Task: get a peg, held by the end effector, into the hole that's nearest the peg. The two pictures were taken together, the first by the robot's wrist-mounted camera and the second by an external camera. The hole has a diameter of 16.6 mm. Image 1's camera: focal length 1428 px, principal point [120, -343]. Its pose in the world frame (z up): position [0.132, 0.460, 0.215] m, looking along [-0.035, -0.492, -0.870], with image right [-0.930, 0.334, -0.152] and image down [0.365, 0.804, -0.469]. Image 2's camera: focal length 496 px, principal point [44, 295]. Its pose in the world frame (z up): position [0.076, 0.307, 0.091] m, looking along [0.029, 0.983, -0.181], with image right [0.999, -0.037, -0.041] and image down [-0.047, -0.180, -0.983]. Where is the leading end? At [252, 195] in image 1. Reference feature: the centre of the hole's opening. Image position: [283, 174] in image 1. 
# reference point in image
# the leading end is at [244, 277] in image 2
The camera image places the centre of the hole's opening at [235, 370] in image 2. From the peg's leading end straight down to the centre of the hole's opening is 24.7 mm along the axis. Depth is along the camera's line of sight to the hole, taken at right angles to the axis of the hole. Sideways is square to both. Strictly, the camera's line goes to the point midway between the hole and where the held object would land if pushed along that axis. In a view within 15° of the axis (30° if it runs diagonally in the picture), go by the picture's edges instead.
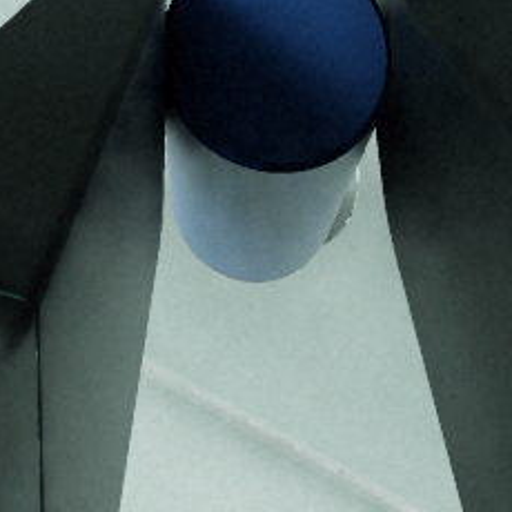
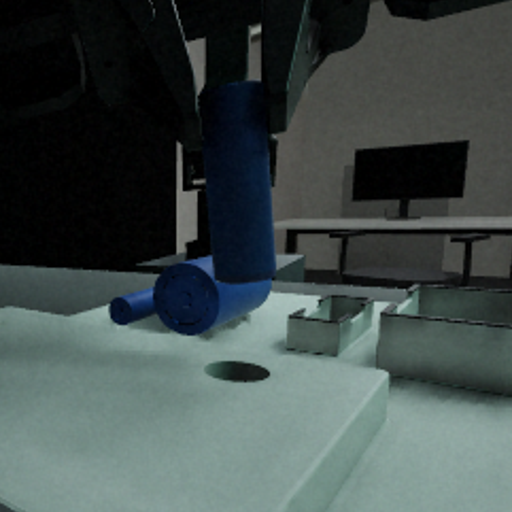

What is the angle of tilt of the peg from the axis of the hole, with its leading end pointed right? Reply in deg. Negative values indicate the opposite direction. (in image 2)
5.9
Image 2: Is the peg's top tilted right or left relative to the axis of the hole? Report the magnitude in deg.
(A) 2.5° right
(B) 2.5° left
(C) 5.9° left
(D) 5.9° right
C
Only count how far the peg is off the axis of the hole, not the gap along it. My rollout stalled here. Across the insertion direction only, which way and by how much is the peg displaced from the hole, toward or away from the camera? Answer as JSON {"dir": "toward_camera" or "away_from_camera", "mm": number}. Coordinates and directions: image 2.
{"dir": "away_from_camera", "mm": 5.6}
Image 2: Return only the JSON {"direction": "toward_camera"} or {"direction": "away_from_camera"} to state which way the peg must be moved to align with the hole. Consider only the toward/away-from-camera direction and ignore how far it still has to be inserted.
{"direction": "toward_camera"}
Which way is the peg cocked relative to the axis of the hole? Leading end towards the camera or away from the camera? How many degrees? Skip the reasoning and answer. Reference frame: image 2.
away, 3.5°
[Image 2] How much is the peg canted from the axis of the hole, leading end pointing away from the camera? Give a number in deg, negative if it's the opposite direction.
3.5
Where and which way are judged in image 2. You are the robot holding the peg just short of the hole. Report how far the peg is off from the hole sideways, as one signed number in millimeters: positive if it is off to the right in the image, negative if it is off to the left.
+1.6 mm
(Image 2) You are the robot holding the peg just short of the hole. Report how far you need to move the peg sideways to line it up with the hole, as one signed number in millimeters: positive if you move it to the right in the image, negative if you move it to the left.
-1.6 mm
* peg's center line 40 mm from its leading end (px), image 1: [270, 85]
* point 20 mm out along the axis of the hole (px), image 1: [272, 144]
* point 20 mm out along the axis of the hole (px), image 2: [237, 298]
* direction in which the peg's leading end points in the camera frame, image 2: [0.16, 0.97, 0.20]
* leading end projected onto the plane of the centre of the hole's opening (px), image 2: [242, 364]
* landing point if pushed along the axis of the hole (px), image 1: [268, 226]
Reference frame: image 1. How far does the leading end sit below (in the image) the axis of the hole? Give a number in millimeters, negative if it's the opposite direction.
5.5
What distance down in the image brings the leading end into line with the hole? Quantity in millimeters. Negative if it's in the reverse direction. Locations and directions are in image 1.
-5.5
